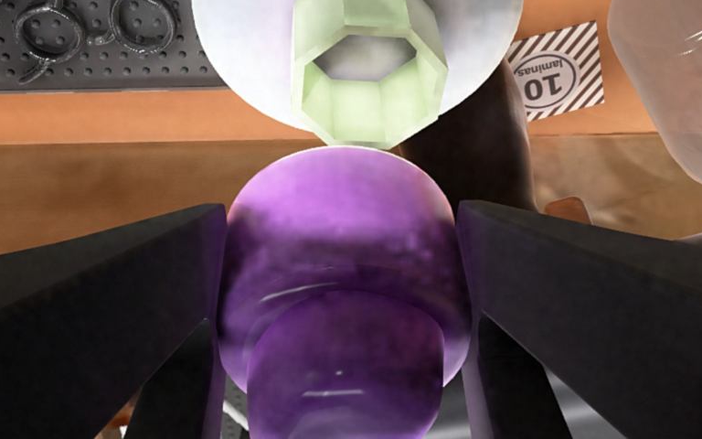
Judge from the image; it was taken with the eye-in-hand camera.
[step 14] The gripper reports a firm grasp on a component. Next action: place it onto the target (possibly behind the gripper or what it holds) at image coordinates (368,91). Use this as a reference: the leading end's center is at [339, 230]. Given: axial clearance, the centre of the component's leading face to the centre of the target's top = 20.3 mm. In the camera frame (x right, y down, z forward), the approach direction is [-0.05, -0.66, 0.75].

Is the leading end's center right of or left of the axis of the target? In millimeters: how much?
5.0 mm left

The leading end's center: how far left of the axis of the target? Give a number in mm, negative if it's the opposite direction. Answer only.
5.0

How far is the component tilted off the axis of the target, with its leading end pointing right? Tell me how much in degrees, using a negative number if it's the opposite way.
0

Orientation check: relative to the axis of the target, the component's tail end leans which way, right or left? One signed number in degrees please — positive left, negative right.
0

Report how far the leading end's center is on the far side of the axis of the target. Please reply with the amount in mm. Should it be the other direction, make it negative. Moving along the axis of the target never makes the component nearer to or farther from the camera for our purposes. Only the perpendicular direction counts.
5.2

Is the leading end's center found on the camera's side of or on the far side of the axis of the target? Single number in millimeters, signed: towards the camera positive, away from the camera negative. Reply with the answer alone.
-5.2

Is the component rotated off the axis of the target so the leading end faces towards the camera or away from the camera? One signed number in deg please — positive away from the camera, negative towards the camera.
3

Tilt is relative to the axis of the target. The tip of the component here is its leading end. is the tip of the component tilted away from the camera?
yes

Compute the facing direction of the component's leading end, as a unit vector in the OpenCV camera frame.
[-0.04, -0.62, 0.78]

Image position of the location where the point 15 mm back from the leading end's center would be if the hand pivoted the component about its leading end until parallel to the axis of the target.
[345, 333]

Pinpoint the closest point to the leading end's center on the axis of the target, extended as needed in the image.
[379, 196]

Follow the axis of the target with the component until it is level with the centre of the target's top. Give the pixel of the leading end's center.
[334, 123]
